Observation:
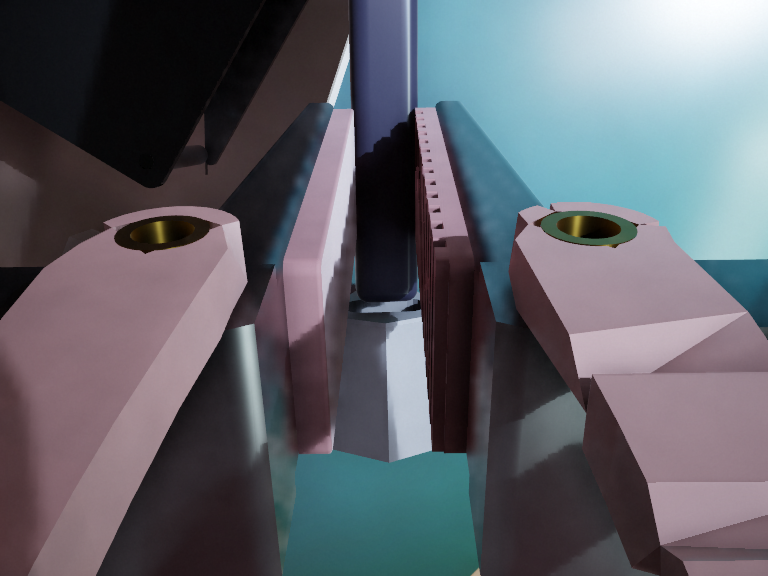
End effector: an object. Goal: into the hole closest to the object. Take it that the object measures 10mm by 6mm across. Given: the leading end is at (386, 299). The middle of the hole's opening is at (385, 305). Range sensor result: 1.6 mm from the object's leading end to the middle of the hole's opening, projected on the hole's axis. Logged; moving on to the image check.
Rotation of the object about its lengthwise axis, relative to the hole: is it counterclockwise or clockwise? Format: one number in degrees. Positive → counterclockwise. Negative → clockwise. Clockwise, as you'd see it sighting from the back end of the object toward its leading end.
5
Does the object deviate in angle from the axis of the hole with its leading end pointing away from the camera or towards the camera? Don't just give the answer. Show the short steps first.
If it were straight, the object would be seen about 77° from end-on
It's seen about 72° from end-on
Its back end leans 77 - 72 = 5° towards the camera, so its leading end points away from the camera
=> Away
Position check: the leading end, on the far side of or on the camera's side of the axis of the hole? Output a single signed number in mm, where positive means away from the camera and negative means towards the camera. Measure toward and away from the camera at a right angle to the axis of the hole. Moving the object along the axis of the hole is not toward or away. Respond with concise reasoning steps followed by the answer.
Leading end at (386, 299), hole at (385, 305)
Gap along the axis ≈ 1.6 mm
Pushed straight in, it lands at (386, 308)
Its miss has a component of 3.4 px towards the camera
Scale that way ≈ 1.46 px/mm
Offset = 3.4 / 1.46 = 2.3 mm
=> -2.3
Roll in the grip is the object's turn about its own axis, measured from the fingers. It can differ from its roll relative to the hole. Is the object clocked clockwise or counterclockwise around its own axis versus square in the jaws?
Counterclockwise
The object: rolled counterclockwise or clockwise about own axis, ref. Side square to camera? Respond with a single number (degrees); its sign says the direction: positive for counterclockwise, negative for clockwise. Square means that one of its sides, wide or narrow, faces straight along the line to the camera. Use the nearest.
6
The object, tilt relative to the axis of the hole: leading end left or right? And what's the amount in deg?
Left, 1°
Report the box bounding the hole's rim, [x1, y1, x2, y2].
[346, 298, 423, 312]
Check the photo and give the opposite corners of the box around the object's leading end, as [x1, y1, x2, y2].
[356, 293, 416, 305]
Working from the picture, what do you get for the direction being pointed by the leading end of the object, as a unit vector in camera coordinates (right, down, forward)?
[0.01, 0.96, 0.29]
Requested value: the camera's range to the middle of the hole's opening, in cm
11.9 cm
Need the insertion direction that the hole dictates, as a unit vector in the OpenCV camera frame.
[0.02, 0.98, 0.22]
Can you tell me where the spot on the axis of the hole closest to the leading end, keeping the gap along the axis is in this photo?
(384, 296)
